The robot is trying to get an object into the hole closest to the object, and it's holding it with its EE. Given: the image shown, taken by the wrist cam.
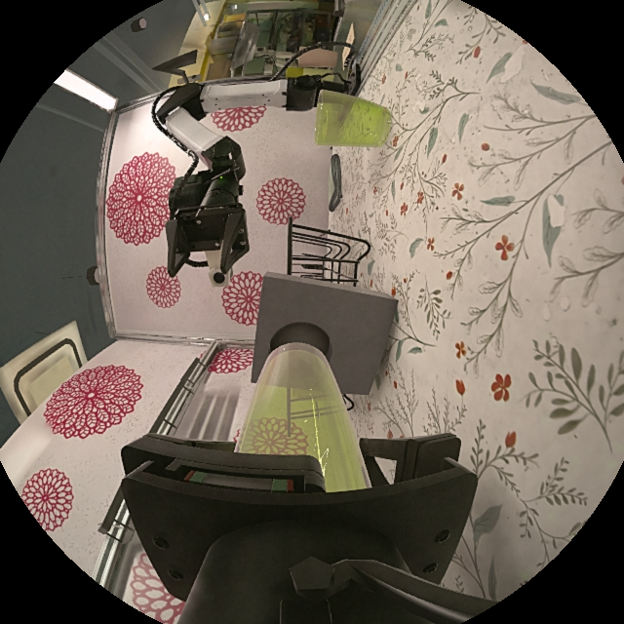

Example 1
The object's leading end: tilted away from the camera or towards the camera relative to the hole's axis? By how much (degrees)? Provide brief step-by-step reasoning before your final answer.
Leading end at (296, 368)
50 mm back along its center line: (297, 406)
If it were straight, that would be at (298, 400)
The difference has a component of 6.1 px away from the camera
At about 0.99 px/mm, that's 6.1 / 0.99 = 6.2 mm
Its rear end leans asin(6.2 / 50) = 7° that way, so its leading end points towards the camera
Answer: towards, 7°

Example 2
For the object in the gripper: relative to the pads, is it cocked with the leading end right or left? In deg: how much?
0°

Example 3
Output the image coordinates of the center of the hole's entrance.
(300, 352)

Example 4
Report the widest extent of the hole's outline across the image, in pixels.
64 px

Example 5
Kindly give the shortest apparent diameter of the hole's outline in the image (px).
57 px

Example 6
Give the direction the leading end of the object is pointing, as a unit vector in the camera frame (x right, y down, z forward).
[-0.06, -0.40, 0.91]

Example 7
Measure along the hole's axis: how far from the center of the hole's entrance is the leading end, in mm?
34.5 mm

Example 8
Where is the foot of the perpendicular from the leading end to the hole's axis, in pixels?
(302, 368)

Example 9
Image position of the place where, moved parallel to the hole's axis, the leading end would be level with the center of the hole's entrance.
(295, 352)
